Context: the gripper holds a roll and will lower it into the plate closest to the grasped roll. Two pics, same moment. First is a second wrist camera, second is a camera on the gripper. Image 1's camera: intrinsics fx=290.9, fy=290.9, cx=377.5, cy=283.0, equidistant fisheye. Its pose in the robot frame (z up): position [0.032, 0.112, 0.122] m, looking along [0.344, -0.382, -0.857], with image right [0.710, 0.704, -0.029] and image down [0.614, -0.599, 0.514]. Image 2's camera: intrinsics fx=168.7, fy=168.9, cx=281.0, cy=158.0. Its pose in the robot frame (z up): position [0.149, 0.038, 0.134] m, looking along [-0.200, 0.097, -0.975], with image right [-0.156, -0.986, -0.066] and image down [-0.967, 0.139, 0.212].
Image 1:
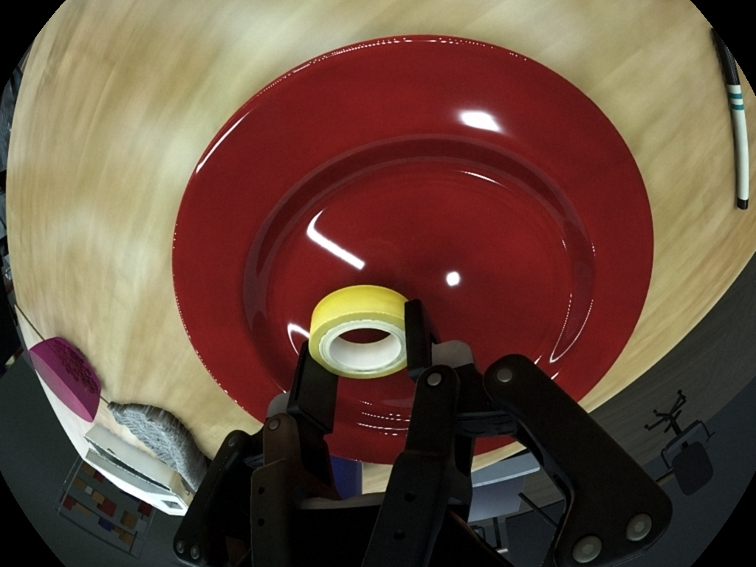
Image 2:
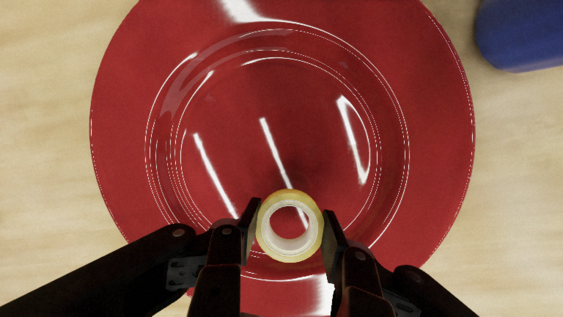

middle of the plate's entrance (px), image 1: (428, 344)
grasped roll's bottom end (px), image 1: (364, 323)
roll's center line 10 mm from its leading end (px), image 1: (364, 341)
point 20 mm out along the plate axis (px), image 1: (433, 375)
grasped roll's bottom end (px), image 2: (289, 219)
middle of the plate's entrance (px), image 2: (270, 173)
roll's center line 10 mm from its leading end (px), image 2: (289, 225)
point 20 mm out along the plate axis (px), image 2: (265, 183)
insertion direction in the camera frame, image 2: [0.07, -0.21, 0.98]
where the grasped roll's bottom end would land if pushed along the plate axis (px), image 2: (289, 214)
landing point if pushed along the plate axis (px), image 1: (365, 314)
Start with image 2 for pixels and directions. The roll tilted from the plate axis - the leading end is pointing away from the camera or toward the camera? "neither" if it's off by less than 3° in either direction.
away
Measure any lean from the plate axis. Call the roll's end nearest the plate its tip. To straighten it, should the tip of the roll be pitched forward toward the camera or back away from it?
The tip should be pitched forward toward the camera.
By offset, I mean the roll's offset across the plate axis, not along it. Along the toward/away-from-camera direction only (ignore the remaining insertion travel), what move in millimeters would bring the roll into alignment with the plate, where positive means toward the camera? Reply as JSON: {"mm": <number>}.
{"mm": 29.7}
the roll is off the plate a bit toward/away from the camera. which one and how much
away, 29.7 mm
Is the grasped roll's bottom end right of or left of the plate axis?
right
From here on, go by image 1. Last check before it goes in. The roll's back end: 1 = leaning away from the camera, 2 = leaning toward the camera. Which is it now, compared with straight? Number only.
1
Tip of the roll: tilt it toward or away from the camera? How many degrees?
Away, 10.5°
